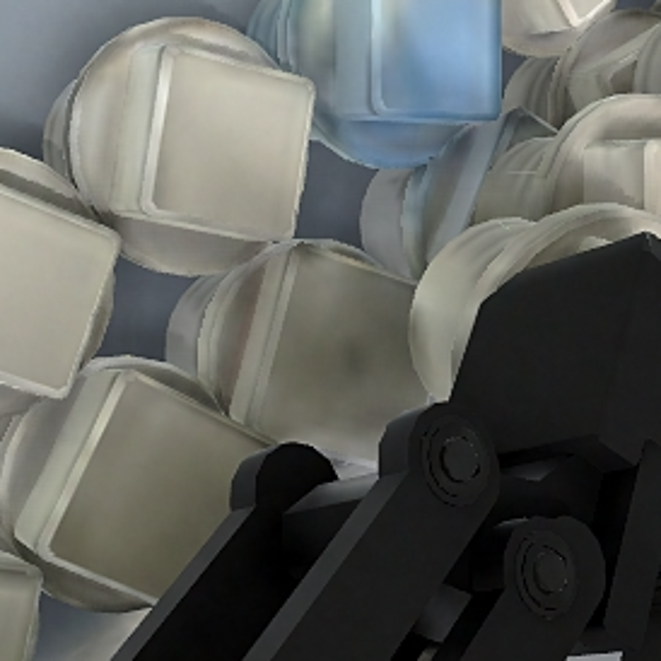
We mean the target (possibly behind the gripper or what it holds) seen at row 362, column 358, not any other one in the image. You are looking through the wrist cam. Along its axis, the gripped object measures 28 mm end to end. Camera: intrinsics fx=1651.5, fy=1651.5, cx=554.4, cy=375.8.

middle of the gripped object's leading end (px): (495, 317)
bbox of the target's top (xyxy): [246, 237, 461, 479]
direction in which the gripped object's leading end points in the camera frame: [-0.53, -0.25, 0.81]
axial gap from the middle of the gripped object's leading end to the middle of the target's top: 22.0 mm
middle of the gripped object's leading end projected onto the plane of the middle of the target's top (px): (375, 309)
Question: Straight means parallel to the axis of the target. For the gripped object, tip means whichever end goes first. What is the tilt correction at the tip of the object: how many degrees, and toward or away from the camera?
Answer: 3° toward the camera
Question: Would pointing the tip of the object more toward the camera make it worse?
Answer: No
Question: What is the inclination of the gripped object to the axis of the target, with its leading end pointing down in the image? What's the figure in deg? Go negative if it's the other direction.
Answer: -11
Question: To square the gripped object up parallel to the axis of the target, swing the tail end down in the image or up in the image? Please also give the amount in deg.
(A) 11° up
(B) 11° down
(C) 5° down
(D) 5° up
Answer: A
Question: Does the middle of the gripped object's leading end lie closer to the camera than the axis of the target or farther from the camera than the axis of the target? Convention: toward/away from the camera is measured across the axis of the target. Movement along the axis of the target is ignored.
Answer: farther
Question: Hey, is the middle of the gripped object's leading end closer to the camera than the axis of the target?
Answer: no
